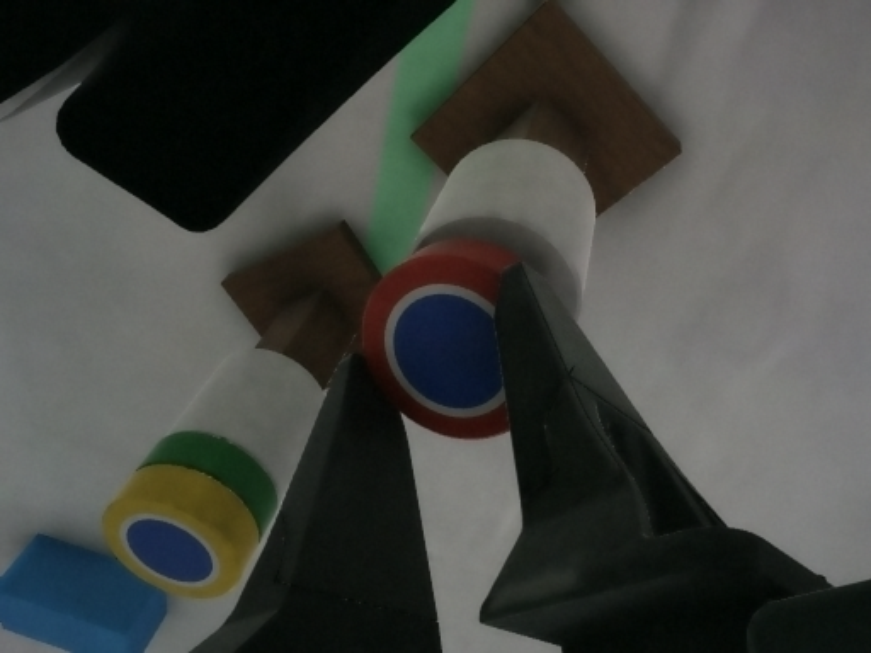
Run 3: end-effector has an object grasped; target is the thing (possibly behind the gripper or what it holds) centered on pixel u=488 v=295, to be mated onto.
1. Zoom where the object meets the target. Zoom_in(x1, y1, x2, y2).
zoom_in(250, 120, 600, 470)
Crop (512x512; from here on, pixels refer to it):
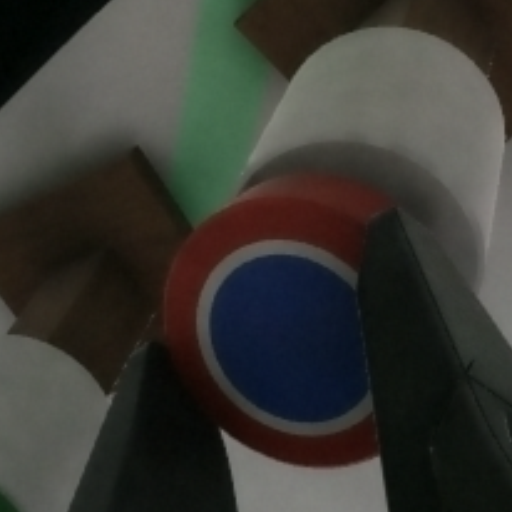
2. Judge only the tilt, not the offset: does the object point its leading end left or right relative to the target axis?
right
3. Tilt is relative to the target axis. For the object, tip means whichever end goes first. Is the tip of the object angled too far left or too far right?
Too far right
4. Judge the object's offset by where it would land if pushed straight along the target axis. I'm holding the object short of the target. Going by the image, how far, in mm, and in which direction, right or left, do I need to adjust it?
1.1 mm, right
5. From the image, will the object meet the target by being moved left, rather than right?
No
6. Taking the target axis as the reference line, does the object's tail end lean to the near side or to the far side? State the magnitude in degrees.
near side, 8°
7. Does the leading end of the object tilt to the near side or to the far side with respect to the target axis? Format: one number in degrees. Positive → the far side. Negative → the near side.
+8
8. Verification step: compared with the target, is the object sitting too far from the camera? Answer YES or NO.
YES
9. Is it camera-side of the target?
No.
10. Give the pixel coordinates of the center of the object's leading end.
(324, 305)
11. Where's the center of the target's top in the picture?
(348, 257)
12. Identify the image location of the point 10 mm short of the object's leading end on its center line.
(299, 332)
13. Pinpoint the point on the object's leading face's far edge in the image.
(283, 412)
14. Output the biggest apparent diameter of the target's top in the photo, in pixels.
269 px
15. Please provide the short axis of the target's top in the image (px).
225 px
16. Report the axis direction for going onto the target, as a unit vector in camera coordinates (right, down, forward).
[0.24, -0.56, 0.80]
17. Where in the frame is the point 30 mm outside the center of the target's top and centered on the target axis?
(306, 381)
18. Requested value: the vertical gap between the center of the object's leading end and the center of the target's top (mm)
7.1 mm
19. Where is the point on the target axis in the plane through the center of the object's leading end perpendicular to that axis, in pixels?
(340, 283)
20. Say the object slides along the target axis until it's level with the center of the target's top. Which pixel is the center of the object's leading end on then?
(333, 279)
